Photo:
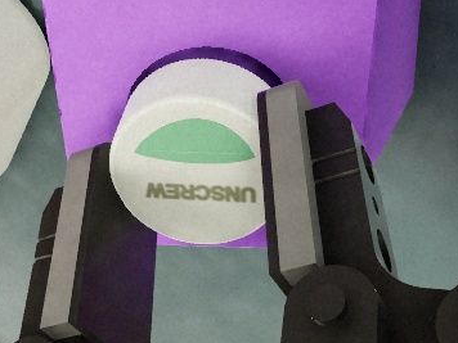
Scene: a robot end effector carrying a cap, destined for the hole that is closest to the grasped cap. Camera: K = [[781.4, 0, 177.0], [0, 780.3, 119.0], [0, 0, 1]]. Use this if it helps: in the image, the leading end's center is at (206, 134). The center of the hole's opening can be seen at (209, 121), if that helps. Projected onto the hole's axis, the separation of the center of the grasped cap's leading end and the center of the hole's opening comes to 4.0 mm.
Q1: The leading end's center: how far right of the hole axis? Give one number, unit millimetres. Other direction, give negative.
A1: 0

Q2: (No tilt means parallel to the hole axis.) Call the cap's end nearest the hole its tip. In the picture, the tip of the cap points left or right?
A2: right

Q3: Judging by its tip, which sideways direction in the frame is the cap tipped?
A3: Right

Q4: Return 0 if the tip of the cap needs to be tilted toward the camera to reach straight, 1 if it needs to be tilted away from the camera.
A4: 0

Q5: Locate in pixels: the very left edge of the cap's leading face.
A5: (123, 122)

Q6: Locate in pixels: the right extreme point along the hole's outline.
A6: (294, 130)

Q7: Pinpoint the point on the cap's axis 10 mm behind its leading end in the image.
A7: (199, 163)

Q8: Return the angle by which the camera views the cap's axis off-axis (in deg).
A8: 33°

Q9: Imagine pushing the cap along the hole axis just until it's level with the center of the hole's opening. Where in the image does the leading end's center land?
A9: (207, 122)
